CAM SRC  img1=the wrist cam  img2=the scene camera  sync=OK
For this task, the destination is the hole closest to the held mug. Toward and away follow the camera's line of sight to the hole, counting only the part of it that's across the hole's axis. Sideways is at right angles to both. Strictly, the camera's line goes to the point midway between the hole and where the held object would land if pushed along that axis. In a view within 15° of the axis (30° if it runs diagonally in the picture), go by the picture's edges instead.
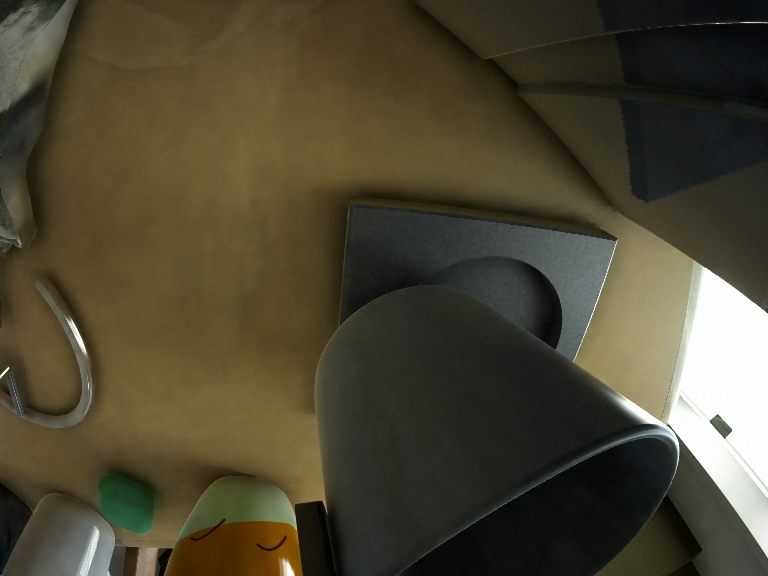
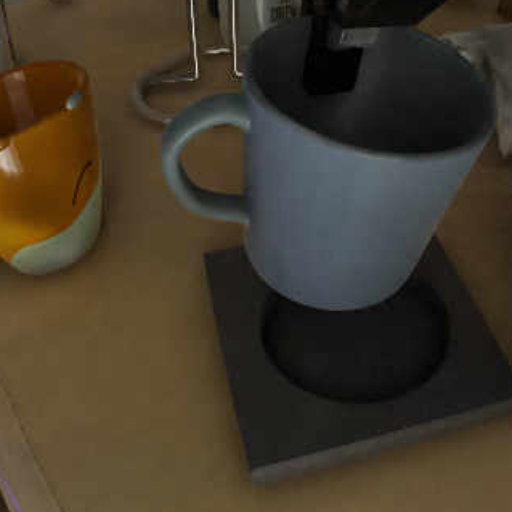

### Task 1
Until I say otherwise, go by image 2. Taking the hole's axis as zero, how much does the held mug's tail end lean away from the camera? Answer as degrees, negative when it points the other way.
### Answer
-6

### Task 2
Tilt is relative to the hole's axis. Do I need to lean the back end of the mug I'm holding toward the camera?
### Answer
No.

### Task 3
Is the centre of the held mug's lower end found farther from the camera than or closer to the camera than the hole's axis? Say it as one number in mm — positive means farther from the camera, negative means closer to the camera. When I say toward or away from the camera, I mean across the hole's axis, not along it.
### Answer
30
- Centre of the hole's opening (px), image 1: (478, 344)
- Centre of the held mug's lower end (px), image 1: (415, 378)
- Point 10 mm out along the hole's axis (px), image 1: (485, 357)
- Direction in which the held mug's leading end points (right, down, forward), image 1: [-0.26, -0.35, 0.90]
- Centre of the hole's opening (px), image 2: (355, 320)
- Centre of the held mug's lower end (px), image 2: (330, 238)
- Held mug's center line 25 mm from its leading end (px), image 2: (340, 200)
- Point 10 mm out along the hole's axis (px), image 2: (357, 305)
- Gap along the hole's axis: 20 mm
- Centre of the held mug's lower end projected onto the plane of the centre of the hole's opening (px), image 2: (329, 270)
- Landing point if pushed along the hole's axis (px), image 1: (407, 348)
